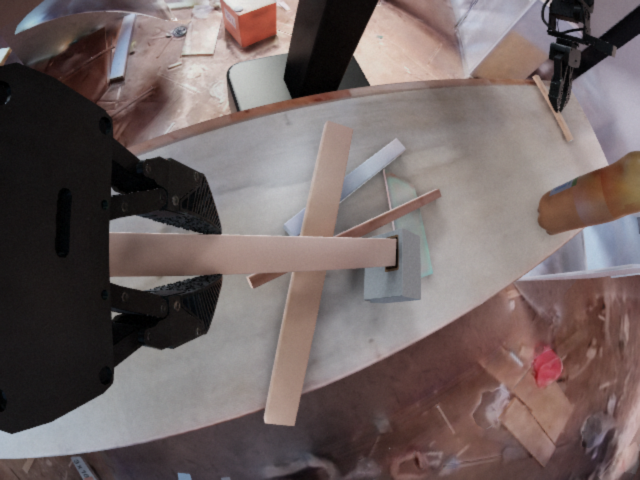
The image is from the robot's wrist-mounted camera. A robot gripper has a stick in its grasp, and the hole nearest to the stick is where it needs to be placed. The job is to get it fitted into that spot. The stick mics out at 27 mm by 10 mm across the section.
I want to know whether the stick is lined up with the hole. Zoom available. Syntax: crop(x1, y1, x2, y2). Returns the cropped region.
crop(310, 180, 440, 310)
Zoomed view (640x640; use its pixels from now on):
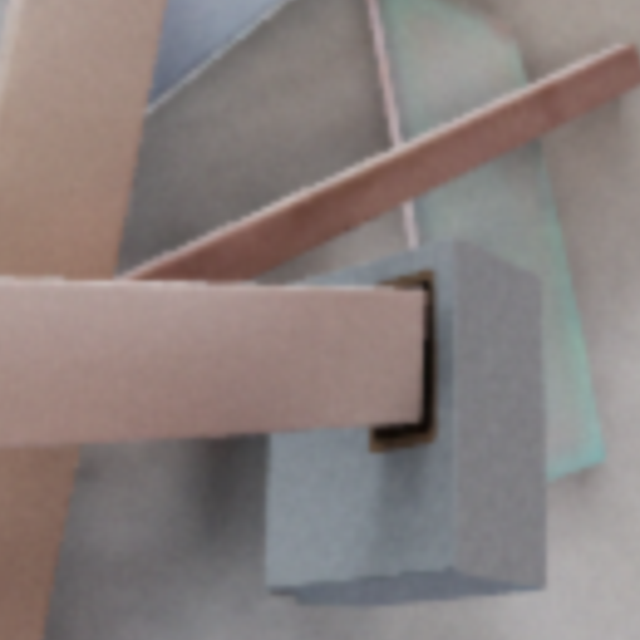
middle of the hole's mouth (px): (402,360)
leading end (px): (404,355)
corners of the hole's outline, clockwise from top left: (374,294), (431,279), (432,431), (373,442)
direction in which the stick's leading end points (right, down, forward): [0.82, 0.01, 0.58]
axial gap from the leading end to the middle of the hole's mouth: 3 mm
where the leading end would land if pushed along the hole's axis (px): (415,359)
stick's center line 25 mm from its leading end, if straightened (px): (324,326)

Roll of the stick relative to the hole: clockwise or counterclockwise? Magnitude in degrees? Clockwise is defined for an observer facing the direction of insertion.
14° clockwise

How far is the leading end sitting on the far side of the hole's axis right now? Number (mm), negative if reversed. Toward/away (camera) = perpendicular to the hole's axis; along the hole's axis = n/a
-3

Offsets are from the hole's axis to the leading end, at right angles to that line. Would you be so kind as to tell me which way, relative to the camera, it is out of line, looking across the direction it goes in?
Toward the camera

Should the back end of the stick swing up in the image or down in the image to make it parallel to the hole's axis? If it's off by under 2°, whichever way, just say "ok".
up

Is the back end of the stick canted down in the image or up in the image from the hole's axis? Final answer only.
down

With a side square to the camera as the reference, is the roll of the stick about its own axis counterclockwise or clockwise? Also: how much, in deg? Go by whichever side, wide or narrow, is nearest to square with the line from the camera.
4° clockwise
